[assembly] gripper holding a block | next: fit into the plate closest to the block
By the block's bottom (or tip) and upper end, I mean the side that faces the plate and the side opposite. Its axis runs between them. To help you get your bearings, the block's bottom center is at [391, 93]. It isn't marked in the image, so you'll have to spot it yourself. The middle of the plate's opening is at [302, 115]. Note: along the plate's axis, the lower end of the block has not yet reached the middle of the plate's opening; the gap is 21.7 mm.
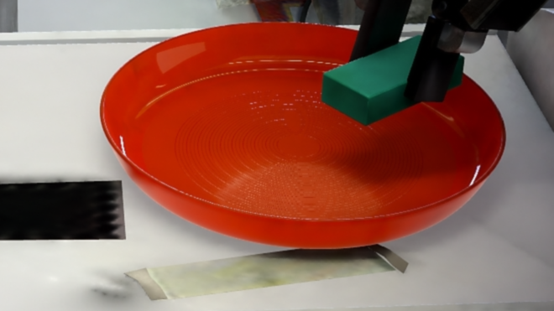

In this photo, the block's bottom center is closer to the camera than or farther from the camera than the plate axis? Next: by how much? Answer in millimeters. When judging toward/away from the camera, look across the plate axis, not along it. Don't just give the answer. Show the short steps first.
Bottom at [391, 93], plate at [302, 115]
Gap along the axis ≈ 21.7 mm
Pushed straight in, it lands at [387, 135]
Its miss has a component of 13.5 px closer to the camera
Scale that way ≈ 1.1 px/mm
Offset = 13.5 / 1.1 = 12.3 mm
=> Closer, 12.3 mm
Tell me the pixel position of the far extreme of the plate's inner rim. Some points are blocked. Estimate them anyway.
[313, 27]
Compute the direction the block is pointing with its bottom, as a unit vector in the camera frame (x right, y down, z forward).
[-0.01, 0.87, 0.50]
